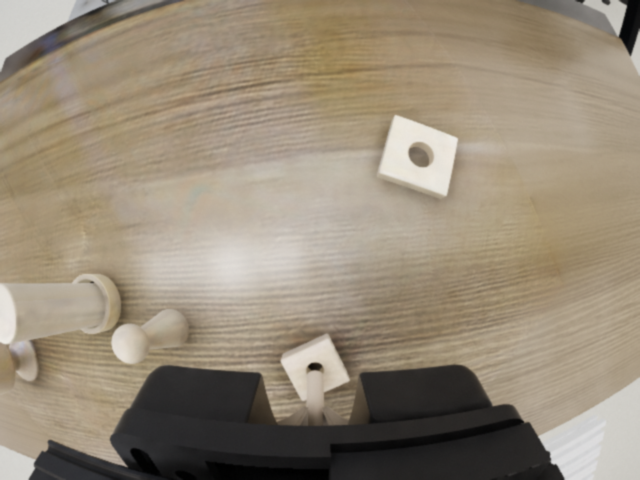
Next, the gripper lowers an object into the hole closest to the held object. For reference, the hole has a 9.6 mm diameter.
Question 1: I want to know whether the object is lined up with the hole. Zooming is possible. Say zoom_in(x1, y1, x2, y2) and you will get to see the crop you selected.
zoom_in(250, 340, 350, 440)
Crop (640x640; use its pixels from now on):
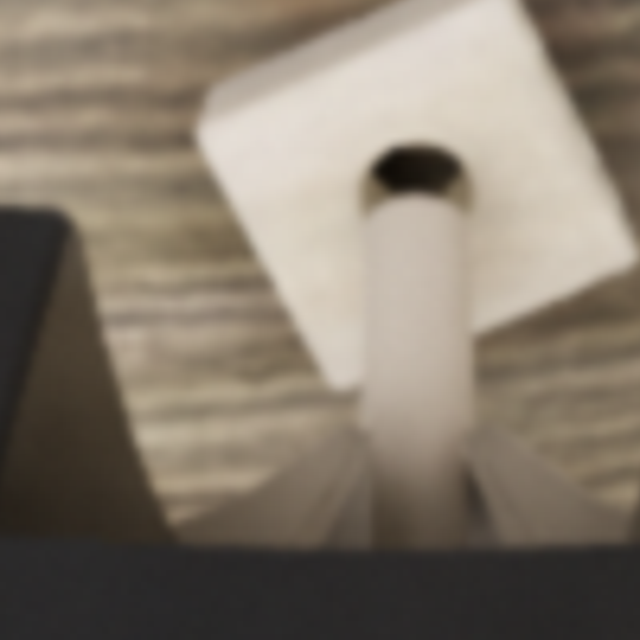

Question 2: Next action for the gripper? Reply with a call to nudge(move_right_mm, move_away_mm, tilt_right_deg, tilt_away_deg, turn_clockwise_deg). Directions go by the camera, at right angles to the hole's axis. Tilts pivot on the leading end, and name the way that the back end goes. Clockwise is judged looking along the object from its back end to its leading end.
nudge(0.1, -0.4, 2, -33, 0)

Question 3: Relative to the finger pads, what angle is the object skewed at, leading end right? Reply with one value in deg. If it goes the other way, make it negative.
0.4

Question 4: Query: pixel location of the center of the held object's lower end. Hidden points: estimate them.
[417, 223]

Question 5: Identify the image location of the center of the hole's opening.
[417, 197]

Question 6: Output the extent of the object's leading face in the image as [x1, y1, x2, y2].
[365, 191, 469, 254]

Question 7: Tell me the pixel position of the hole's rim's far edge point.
[419, 249]

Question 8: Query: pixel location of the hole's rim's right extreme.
[474, 195]

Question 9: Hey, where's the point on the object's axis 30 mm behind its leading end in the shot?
[415, 524]

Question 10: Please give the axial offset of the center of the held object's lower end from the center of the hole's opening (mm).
6.1 mm

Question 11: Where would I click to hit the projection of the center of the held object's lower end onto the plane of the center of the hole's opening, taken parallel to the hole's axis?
[416, 201]
